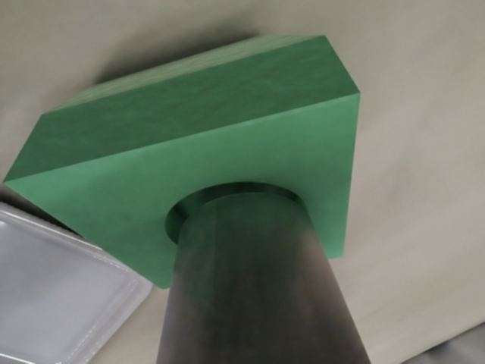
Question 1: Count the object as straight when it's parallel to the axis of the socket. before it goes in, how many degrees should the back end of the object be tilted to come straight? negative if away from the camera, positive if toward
-4°
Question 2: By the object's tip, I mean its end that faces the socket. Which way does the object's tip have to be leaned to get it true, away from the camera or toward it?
Toward
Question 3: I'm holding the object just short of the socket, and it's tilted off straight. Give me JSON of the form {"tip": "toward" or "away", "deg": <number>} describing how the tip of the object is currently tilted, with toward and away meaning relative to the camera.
{"tip": "away", "deg": 4}
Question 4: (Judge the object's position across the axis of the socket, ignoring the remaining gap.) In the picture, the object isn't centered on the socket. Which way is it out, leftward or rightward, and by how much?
Rightward, 3.7 mm
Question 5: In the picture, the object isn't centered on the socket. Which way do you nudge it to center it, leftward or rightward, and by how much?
Leftward, 3.7 mm
